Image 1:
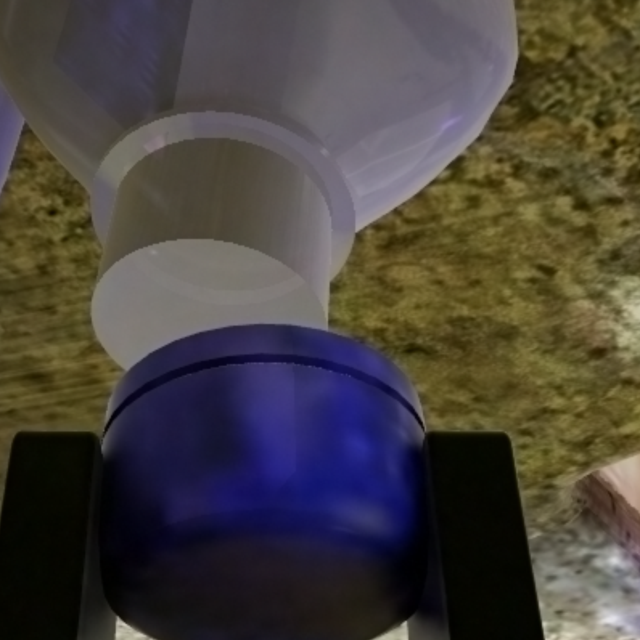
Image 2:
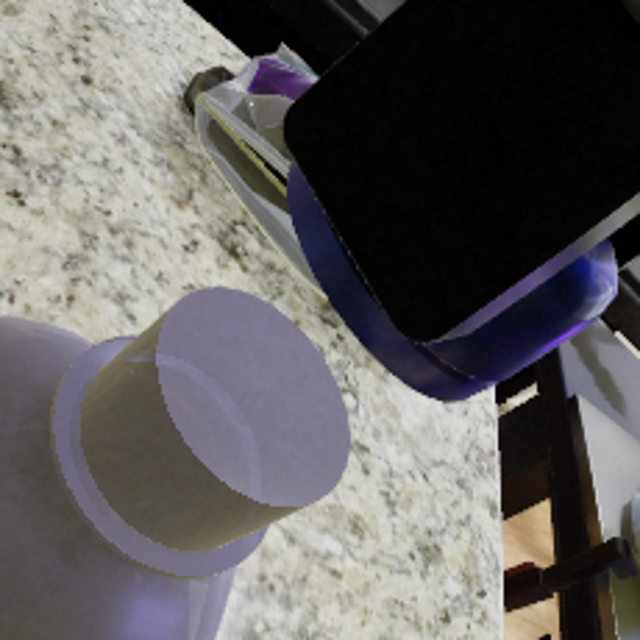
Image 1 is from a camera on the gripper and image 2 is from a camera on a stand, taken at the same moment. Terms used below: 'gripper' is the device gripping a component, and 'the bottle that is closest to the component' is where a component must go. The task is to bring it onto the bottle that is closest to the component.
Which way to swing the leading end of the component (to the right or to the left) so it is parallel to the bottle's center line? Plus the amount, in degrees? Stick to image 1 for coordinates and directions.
5 degrees right
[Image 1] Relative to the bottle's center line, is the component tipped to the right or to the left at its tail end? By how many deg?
5 degrees right
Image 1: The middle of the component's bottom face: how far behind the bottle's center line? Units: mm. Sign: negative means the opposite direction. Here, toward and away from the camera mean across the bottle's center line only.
-4.9
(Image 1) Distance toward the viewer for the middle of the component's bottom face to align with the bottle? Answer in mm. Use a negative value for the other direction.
-4.9
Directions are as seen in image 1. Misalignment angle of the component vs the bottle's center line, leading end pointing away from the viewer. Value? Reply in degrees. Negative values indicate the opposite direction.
-1
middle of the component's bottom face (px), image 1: (264, 428)
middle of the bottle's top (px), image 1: (209, 328)
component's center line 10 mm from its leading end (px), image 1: (265, 516)
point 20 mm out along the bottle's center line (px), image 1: (187, 476)
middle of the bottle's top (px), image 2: (261, 391)
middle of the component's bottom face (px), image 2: (392, 269)
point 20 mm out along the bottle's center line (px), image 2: (399, 293)
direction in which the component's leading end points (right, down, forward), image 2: [-0.72, 0.57, 0.40]
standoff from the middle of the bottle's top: 16.7 mm
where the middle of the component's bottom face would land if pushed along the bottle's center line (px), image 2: (287, 347)
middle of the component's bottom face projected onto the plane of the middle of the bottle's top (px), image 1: (276, 305)
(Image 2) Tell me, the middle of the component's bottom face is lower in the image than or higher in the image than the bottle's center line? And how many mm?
2.3 mm higher
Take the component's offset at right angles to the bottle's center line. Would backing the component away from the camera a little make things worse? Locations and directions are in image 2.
Yes
